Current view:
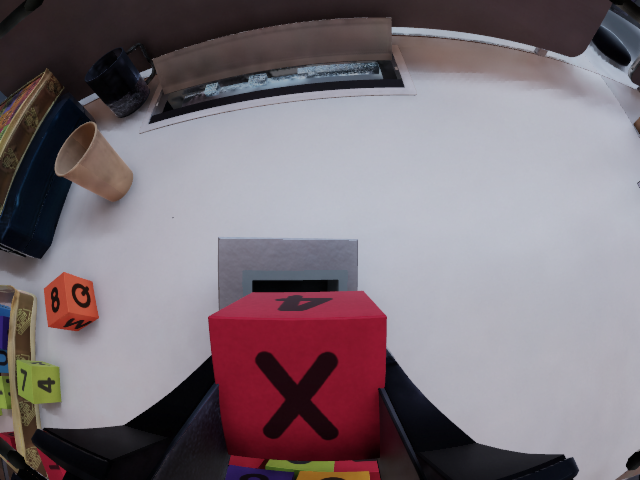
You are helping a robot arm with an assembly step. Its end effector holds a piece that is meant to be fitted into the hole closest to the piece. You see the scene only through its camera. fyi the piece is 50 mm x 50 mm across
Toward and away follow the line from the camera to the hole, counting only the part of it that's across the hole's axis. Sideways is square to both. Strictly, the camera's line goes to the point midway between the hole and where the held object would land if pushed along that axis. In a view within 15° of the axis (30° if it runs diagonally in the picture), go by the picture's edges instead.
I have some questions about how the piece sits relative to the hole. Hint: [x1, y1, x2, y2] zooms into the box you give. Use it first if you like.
[150, 200, 380, 430]
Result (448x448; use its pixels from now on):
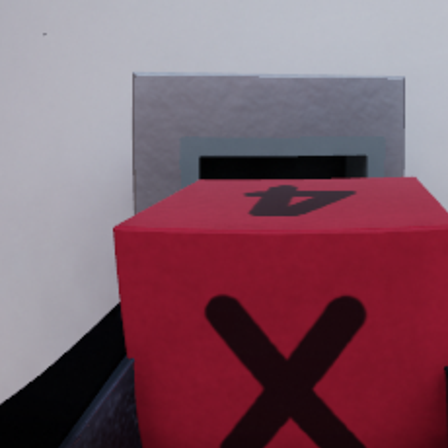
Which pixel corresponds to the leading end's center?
(309, 284)
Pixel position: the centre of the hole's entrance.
(285, 239)
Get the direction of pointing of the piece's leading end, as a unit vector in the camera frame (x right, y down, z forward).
[0.02, 0.04, 1.00]
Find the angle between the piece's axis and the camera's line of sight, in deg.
19
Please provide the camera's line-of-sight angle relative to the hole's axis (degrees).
17
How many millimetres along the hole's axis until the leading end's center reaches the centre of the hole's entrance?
42 mm
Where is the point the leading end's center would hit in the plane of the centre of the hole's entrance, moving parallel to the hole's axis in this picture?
(283, 240)
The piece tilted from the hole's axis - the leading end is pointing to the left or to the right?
Right
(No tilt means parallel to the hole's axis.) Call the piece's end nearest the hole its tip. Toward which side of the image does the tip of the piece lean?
Right
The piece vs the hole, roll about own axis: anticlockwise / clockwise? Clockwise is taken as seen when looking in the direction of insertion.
Anticlockwise
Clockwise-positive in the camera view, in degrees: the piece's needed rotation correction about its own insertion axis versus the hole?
2°
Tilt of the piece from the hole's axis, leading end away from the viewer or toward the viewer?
Away
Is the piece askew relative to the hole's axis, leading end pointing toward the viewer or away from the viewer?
Away
